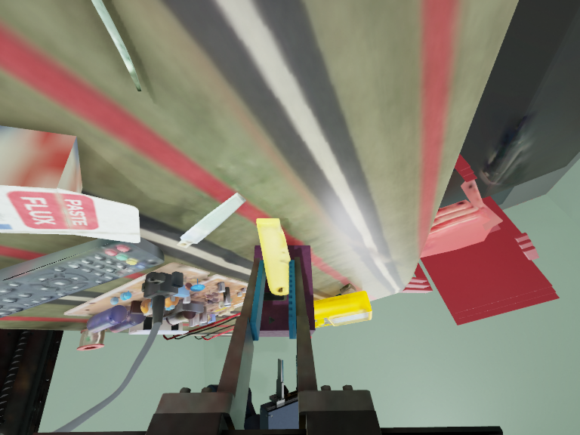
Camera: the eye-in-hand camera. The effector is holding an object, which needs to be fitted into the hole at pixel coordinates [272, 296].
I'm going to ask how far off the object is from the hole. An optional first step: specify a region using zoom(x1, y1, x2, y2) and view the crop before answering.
zoom(220, 240, 320, 340)
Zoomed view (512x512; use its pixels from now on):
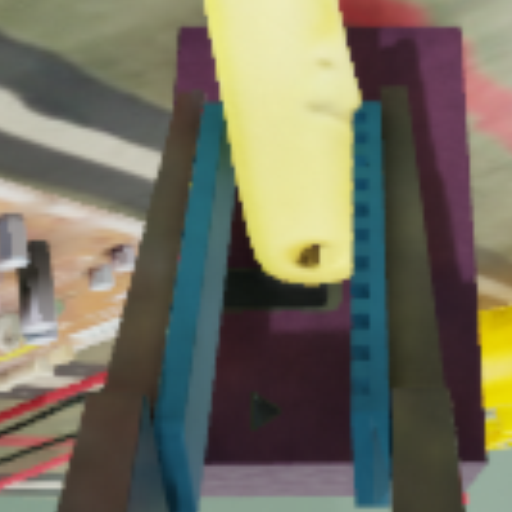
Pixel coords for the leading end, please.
[317, 275]
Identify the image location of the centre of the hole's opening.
[266, 289]
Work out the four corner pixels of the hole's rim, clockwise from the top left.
[205, 271], [328, 270], [328, 307], [203, 308]
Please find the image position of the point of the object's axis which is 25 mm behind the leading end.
[303, 195]
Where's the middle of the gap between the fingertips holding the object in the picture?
[295, 141]
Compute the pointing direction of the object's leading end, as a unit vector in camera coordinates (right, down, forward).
[0.06, 0.69, 0.72]
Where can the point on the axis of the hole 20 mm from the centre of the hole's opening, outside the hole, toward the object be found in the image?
[260, 255]
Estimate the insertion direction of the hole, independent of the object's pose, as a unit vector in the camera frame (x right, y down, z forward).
[-0.02, 0.54, 0.84]
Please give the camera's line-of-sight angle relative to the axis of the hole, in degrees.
14 degrees
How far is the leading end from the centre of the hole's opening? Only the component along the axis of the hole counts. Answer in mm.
Can't tell exactly from nearly end-on: probably 0 to 20 mm. A side view would help.
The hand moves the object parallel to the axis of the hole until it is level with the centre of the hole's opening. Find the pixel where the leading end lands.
[318, 285]
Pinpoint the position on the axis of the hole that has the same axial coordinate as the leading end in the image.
[264, 279]
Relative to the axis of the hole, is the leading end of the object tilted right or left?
Right
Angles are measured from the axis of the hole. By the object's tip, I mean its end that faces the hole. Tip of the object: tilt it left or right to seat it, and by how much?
Left by 4°
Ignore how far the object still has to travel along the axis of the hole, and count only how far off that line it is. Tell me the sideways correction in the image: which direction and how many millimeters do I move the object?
Left, 9 mm
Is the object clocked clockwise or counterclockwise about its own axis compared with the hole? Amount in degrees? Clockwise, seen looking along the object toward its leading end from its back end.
Counterclockwise, 1 degree
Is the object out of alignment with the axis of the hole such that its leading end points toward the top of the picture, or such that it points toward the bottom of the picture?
Down
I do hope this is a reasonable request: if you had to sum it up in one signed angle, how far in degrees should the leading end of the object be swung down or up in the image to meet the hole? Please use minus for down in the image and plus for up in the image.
+12°
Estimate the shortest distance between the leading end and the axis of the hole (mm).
9 mm
